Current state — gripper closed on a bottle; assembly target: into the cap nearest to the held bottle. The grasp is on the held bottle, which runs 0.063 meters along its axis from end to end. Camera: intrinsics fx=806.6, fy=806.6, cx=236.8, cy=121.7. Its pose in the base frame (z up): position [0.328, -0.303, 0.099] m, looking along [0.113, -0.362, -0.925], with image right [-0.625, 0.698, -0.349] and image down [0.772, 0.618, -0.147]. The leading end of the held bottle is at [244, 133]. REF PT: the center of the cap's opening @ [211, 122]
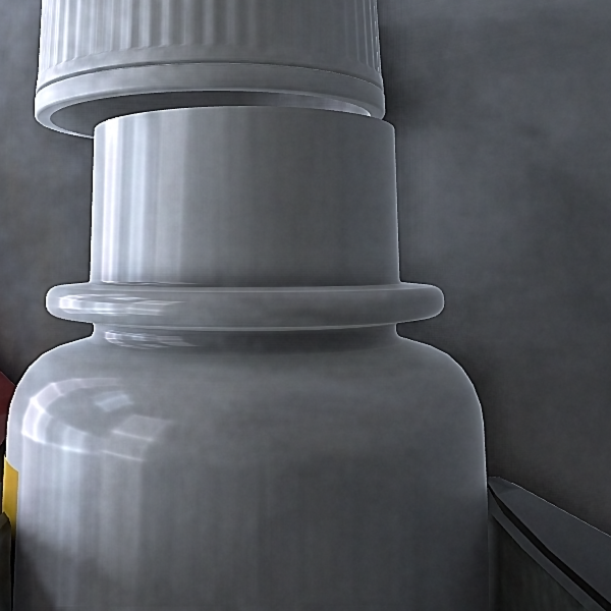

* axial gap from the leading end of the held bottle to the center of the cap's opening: 2.4 mm
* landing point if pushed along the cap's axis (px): [243, 105]
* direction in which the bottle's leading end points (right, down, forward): [0.00, -0.99, 0.17]
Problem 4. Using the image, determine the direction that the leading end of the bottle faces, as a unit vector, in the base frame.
[-0.74, -0.67, -0.01]
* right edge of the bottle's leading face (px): [391, 133]
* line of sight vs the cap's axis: 81°
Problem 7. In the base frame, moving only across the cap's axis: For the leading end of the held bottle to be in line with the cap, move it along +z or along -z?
-z
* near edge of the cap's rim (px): [207, 90]
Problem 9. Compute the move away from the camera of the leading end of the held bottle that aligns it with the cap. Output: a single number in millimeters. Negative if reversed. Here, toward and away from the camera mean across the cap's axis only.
8.4
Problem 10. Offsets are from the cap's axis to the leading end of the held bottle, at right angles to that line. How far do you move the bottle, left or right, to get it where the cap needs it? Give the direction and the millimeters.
2.9 mm left
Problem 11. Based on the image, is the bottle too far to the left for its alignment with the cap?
No
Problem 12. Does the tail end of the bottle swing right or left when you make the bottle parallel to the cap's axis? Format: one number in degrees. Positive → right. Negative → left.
1
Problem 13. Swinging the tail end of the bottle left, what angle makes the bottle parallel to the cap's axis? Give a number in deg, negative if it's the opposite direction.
-1
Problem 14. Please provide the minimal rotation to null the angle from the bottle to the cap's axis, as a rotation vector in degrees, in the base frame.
[0, 0, 0]
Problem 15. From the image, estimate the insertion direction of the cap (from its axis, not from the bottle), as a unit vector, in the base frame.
[-0.74, -0.68, 0.00]
